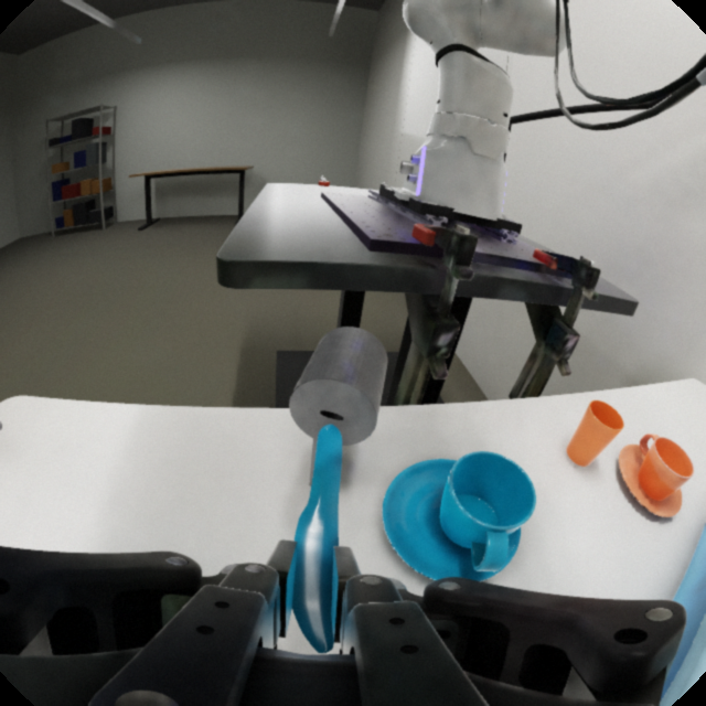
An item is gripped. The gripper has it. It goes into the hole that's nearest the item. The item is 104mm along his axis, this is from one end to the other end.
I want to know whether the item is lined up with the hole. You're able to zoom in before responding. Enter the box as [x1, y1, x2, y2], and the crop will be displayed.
[270, 370, 390, 490]
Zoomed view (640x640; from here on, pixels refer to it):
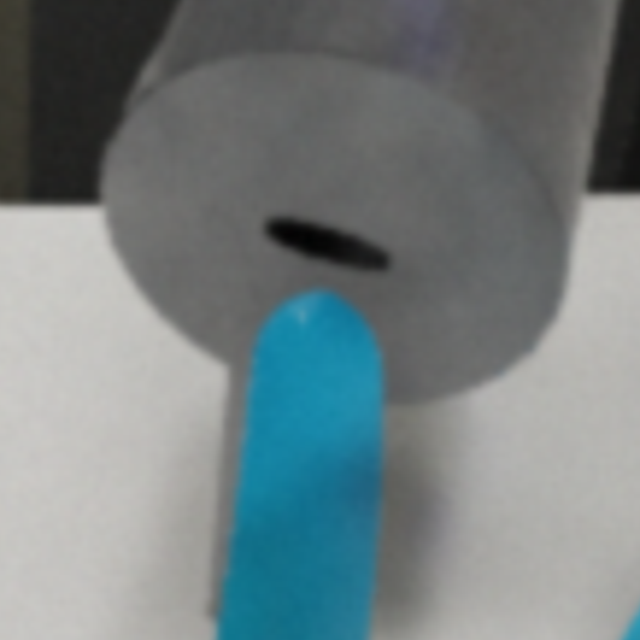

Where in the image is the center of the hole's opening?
[327, 244]

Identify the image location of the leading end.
[323, 298]

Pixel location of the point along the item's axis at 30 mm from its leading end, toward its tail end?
[297, 559]

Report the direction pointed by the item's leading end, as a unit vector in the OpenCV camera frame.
[0.02, -0.54, 0.84]

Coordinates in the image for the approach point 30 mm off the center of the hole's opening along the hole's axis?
[248, 471]

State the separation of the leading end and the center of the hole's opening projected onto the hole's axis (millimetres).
11 mm

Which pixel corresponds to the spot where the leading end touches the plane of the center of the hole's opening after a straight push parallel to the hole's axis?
[350, 220]

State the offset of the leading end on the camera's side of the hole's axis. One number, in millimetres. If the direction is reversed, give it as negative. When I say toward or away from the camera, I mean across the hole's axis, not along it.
4

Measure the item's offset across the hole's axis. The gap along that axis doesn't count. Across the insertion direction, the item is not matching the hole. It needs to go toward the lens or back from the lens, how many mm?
Back from the lens, 4 mm.

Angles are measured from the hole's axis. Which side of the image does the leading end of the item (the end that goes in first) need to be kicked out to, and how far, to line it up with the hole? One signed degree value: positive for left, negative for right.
-9°

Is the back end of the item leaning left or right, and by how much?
Right, 9°
